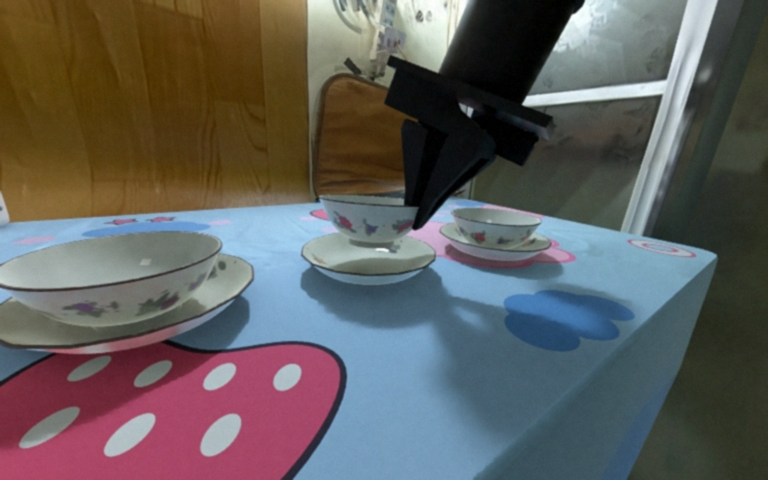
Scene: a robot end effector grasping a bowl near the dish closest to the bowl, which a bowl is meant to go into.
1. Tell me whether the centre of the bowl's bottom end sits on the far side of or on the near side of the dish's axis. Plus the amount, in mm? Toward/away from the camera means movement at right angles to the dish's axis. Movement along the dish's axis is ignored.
Hard to tell from this view: somewhere between 11.0 mm to the near side and 1.0 mm to the far side. I'd look again from closer, or from another side.

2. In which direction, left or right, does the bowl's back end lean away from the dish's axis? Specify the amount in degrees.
Right, 2°

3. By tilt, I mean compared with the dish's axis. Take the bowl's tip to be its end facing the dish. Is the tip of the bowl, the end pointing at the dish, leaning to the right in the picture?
No

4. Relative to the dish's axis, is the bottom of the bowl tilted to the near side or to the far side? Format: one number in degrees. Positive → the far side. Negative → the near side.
-5

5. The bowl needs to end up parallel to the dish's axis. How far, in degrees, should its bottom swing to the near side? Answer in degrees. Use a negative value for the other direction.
-5

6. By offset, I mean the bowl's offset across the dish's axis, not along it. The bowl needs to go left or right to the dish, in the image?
Left

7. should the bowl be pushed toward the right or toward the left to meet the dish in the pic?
toward the left

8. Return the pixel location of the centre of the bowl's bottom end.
(371, 242)

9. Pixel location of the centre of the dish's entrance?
(369, 248)

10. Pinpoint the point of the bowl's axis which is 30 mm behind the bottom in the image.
(373, 208)

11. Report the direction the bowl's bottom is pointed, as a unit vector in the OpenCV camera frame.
[-0.07, 0.98, 0.21]

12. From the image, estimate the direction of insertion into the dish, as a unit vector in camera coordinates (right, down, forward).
[-0.04, 0.96, 0.29]

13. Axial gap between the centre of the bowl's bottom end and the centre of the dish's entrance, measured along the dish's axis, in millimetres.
5.4 mm

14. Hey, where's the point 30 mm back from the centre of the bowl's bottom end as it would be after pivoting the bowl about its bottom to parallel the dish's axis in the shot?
(372, 208)

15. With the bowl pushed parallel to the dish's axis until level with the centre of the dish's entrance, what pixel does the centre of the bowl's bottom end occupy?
(371, 248)

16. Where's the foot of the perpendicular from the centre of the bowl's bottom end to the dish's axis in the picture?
(369, 242)
